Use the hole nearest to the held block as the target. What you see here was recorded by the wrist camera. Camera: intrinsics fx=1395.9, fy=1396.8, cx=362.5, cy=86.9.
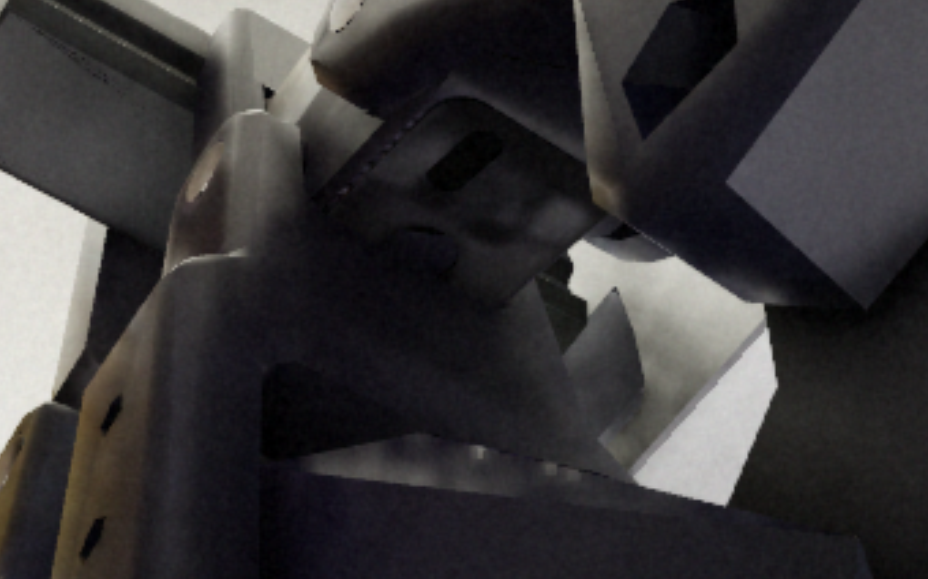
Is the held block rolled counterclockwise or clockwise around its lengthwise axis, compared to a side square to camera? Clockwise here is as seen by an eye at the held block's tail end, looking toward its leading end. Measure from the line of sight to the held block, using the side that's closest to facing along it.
Clockwise
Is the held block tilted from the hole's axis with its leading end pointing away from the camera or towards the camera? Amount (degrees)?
Away, 8.4 degrees
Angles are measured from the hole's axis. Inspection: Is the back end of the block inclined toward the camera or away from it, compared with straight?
The back end is inclined 8.4° toward the camera.
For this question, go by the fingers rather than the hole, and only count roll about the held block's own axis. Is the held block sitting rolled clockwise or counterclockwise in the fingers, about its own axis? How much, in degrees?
Clockwise, 1.8 degrees
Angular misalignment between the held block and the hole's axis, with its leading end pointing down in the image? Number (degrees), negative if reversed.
-3.6
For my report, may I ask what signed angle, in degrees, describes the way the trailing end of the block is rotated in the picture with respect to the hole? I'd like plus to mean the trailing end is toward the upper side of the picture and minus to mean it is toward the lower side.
-3.6°
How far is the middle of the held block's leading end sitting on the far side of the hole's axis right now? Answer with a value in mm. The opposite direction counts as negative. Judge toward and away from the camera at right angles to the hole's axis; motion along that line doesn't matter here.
11
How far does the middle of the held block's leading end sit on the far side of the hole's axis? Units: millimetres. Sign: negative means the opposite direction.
11
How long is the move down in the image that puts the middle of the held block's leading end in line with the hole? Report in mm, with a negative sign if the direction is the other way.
5
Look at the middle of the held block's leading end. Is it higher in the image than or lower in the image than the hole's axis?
Higher
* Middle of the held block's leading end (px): (528, 328)
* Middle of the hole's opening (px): (570, 408)
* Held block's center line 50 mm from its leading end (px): (137, 126)
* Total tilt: 9.2 degrees
